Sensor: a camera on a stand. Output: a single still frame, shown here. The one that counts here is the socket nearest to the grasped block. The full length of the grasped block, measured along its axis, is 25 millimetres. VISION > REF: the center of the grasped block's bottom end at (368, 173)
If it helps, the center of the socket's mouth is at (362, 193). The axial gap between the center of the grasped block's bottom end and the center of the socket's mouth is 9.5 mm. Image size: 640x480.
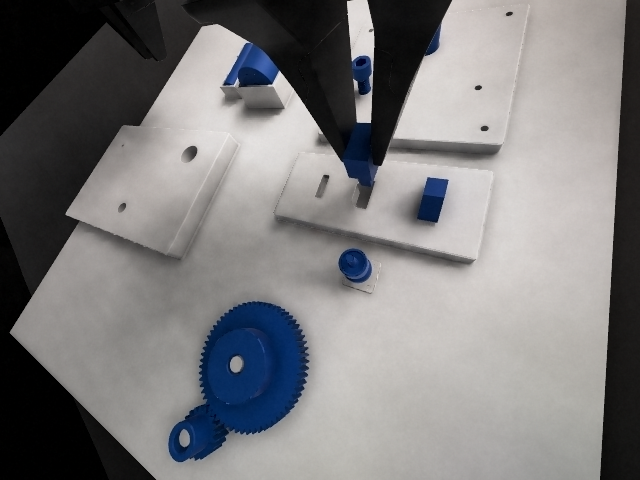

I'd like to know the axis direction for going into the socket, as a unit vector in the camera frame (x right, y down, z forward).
[0.30, 0.33, 0.89]
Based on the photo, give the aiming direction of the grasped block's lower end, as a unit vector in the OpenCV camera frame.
[0.32, 0.33, 0.89]
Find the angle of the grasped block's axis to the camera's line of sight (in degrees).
36
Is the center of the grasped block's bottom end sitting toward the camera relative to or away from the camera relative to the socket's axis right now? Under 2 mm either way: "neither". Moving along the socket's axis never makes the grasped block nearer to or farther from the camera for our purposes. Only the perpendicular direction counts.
away
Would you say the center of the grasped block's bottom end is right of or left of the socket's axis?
right
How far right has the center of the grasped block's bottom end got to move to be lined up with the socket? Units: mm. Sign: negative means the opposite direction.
-6.0
